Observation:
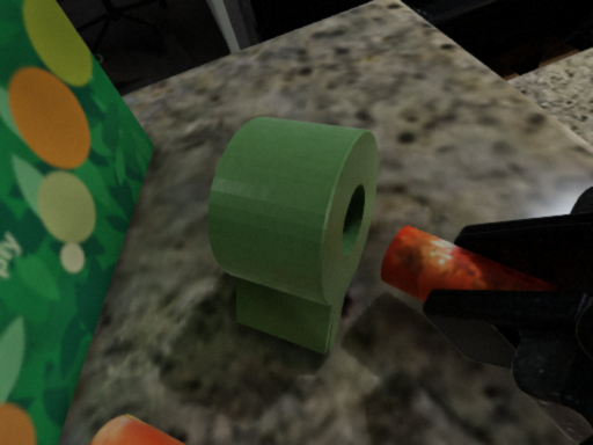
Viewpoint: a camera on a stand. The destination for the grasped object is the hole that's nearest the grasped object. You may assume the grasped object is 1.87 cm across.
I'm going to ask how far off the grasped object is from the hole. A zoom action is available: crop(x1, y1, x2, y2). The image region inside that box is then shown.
crop(280, 120, 500, 340)
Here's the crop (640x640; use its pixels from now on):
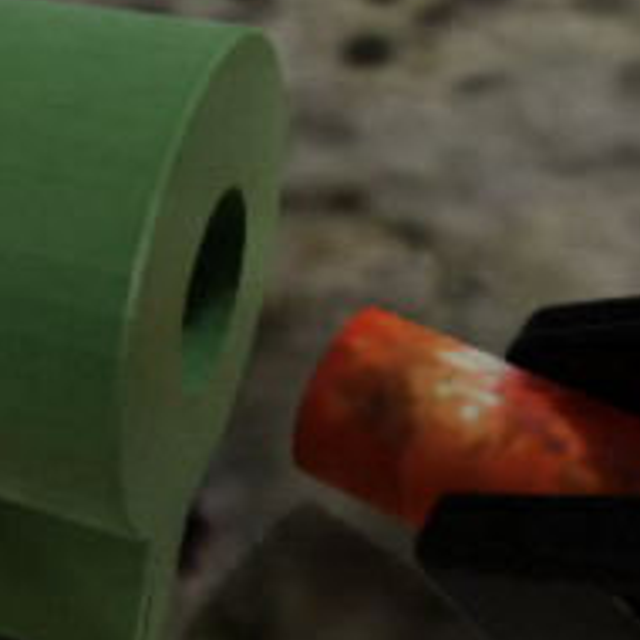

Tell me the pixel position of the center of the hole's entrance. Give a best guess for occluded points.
[214, 290]

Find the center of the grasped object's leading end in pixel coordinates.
[339, 390]

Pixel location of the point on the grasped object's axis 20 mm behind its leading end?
[529, 478]

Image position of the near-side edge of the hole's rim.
[189, 280]

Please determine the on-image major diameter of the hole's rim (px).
212 px

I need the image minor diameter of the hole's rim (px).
50 px

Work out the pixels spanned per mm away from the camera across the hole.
2.4

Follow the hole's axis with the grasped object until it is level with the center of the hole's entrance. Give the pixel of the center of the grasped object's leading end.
[222, 361]

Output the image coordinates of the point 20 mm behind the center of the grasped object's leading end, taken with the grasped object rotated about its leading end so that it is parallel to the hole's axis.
[545, 441]

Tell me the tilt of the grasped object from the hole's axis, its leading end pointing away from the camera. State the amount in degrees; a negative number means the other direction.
13

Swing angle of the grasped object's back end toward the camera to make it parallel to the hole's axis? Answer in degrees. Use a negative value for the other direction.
-13

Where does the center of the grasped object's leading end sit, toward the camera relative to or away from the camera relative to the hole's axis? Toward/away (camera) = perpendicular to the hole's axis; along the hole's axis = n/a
Away

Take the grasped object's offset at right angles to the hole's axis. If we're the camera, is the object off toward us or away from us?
away from us

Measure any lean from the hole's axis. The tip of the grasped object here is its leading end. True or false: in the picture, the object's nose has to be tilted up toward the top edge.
False

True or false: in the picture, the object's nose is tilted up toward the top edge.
True

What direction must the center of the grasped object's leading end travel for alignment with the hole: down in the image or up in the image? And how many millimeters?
Up, 7 mm

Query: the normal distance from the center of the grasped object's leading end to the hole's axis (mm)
13 mm
